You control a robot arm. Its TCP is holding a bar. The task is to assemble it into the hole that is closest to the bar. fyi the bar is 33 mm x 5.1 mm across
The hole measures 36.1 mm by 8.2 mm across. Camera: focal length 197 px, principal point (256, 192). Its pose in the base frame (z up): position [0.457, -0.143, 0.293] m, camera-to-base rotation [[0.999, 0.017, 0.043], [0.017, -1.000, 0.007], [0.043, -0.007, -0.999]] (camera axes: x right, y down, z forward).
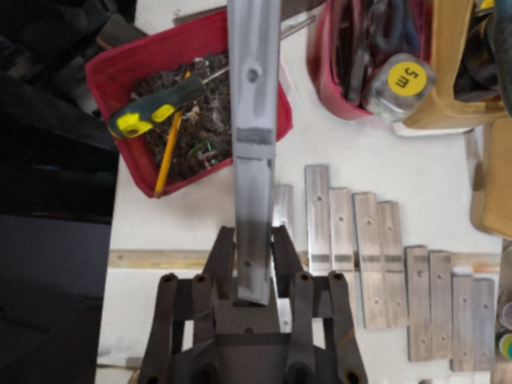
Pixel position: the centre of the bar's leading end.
(253, 299)

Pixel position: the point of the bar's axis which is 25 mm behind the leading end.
(253, 281)

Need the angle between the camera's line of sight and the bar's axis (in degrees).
39.2

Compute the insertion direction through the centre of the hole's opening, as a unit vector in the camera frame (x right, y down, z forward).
[-0.03, 0.91, 0.40]

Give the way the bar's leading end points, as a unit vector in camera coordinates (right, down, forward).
[-0.01, 0.93, 0.38]

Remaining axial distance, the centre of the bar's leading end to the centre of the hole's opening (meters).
0.0096 m

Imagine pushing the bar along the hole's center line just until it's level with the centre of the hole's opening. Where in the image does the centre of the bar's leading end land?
(253, 305)

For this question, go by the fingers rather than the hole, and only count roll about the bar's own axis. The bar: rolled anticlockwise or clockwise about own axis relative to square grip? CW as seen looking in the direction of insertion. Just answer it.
Clockwise

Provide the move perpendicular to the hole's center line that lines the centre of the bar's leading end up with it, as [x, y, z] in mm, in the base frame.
[-4.4, 0.9, -2.0]

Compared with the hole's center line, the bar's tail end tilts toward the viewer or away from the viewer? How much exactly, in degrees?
1.5° away

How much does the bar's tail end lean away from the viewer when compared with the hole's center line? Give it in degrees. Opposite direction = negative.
+1.5

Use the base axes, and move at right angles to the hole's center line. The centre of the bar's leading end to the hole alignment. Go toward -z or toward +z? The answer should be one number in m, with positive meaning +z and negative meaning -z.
-0.0020

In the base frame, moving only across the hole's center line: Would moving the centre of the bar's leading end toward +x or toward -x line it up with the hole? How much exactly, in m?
0.0044 m -x

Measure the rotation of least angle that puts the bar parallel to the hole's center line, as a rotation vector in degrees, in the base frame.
[2, 1, -1]

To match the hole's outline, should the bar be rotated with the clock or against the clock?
against

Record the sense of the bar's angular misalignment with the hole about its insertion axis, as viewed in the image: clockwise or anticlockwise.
clockwise

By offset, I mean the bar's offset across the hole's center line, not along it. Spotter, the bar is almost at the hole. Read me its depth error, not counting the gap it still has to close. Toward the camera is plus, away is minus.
+2.0 mm

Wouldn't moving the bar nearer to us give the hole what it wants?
No

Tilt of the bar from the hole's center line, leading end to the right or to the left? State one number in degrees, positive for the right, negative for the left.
+1.6
